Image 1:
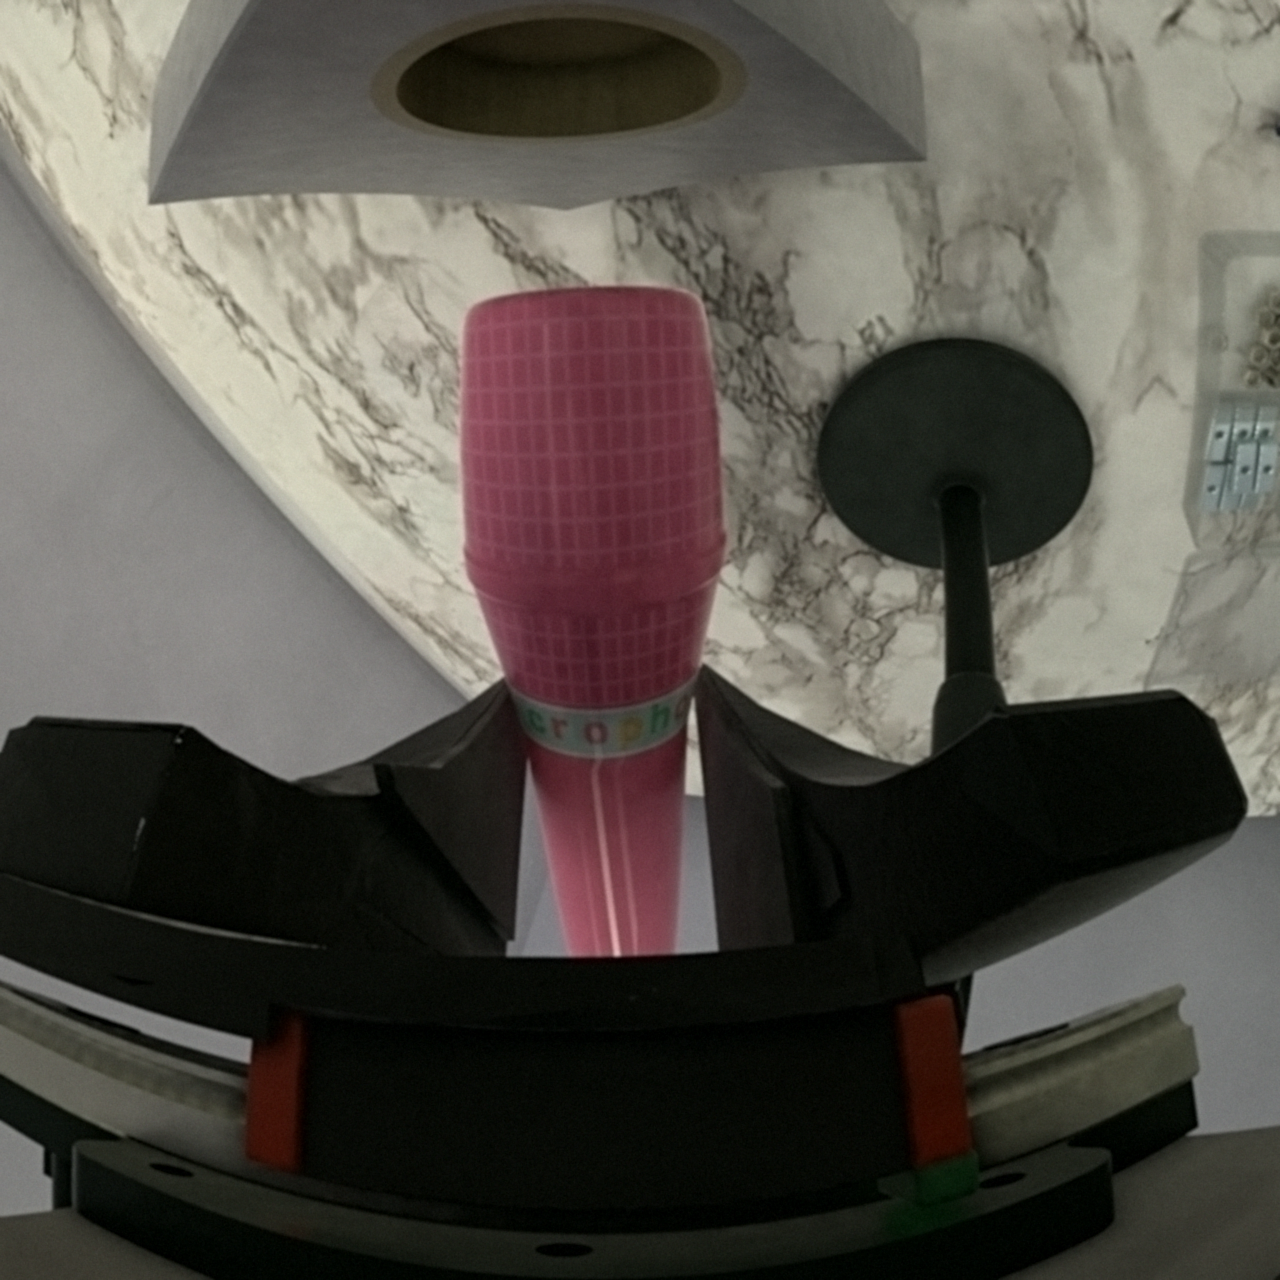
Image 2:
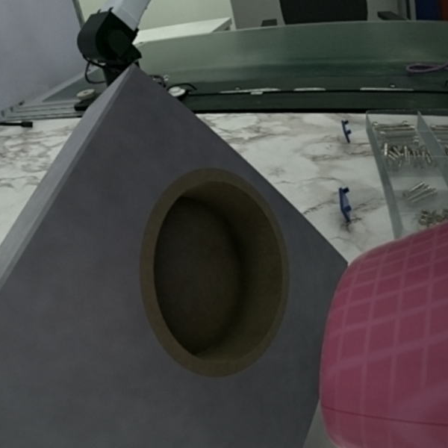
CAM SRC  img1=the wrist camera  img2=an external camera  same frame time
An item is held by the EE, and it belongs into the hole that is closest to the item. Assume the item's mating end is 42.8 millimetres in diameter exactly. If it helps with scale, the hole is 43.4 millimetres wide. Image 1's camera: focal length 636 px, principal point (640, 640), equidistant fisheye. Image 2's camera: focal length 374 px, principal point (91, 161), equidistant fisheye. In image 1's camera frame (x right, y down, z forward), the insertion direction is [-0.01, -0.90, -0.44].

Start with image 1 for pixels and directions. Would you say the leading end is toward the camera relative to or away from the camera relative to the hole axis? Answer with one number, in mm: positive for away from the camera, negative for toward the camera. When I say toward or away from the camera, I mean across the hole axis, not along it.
21.6
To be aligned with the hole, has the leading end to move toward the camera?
Yes
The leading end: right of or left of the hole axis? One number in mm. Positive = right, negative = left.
3.2
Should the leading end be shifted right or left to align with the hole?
Left
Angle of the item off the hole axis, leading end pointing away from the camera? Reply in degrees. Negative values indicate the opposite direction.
-1
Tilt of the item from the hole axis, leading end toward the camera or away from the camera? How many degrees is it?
1° toward
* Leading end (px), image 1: (583, 293)
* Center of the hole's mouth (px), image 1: (559, 89)
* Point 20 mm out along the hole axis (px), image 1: (560, 219)
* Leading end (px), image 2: (359, 351)
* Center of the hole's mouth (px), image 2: (228, 270)
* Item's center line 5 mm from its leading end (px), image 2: (382, 350)
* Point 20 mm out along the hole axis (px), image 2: (299, 259)
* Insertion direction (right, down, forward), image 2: [-0.43, 0.31, 0.85]
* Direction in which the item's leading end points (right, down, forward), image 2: [-0.45, 0.29, 0.85]
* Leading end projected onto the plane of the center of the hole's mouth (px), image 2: (254, 349)
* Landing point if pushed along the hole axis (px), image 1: (580, 136)
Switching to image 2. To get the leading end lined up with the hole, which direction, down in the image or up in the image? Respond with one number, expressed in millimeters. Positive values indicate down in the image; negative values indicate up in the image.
-19.4
